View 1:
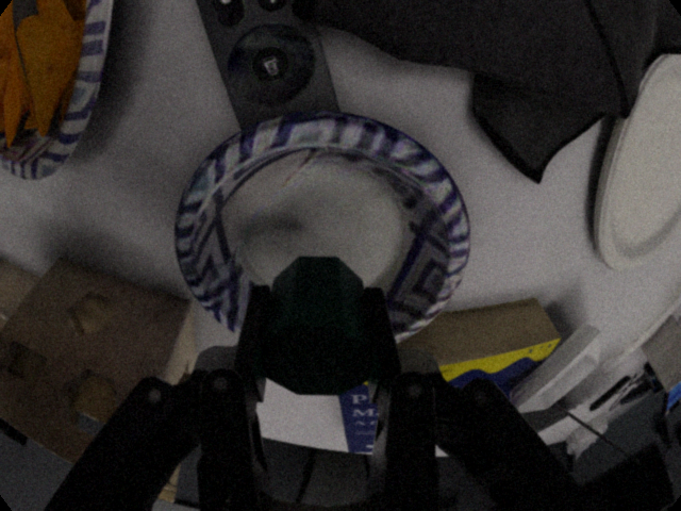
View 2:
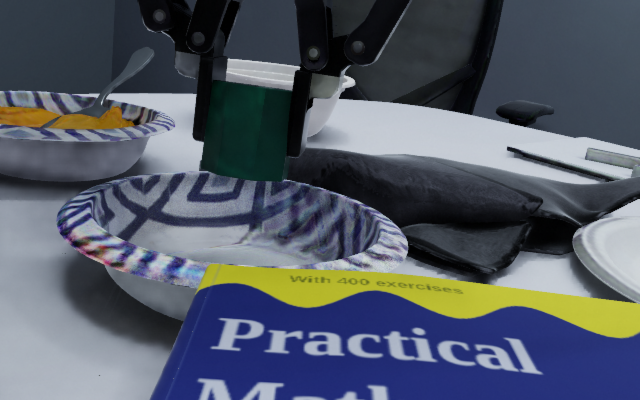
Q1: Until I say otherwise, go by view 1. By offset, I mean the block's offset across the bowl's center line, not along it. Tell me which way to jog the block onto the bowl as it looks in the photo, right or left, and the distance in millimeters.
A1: Right, 1 millimeter

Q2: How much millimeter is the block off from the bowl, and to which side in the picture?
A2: 1 mm to the left

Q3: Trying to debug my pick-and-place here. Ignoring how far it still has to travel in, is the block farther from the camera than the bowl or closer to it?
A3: Closer

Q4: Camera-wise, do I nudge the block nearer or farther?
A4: farther

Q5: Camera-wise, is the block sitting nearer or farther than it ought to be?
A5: nearer

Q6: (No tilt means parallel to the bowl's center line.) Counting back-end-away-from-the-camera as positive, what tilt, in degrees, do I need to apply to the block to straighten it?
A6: 8 degrees

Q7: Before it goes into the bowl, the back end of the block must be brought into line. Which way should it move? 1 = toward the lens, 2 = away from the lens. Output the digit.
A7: 2

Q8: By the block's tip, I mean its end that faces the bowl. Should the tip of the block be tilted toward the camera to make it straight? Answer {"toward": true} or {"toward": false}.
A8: {"toward": true}
